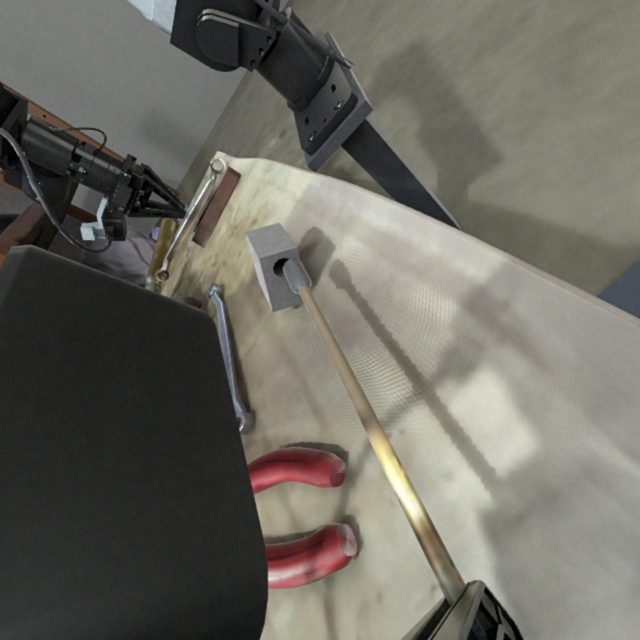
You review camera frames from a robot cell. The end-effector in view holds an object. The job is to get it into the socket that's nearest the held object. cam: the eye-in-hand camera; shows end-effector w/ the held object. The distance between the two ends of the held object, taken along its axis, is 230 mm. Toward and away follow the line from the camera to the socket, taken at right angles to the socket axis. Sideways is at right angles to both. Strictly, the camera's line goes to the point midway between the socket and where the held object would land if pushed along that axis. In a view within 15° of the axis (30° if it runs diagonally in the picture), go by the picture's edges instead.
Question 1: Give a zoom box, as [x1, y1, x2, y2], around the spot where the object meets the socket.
[260, 220, 360, 320]
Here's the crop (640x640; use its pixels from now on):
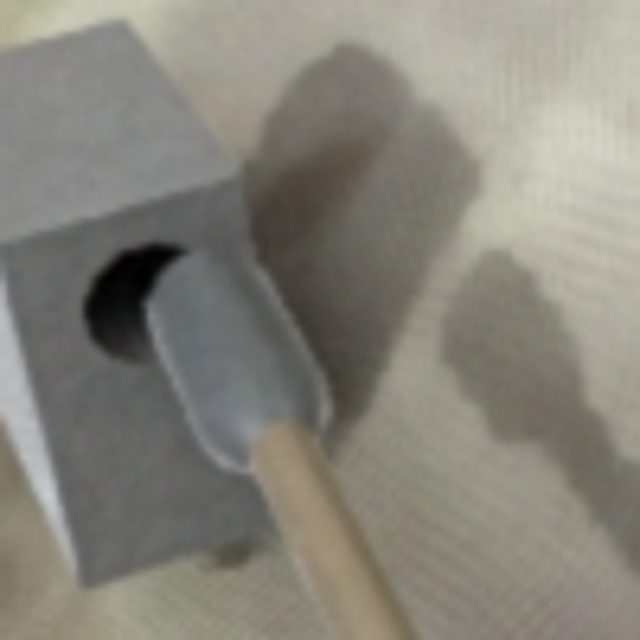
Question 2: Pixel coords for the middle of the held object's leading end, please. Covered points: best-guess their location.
[208, 304]
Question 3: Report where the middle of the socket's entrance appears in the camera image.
[149, 304]
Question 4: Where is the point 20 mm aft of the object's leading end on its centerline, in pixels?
[259, 405]
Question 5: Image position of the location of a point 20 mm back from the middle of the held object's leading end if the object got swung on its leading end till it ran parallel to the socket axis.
[271, 399]
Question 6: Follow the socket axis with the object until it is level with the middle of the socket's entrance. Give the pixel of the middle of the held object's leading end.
[179, 260]
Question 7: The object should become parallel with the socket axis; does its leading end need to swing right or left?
Left
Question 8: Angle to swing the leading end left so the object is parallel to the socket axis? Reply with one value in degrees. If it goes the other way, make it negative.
3.8
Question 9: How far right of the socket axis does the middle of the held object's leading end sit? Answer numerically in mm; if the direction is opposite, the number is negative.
6
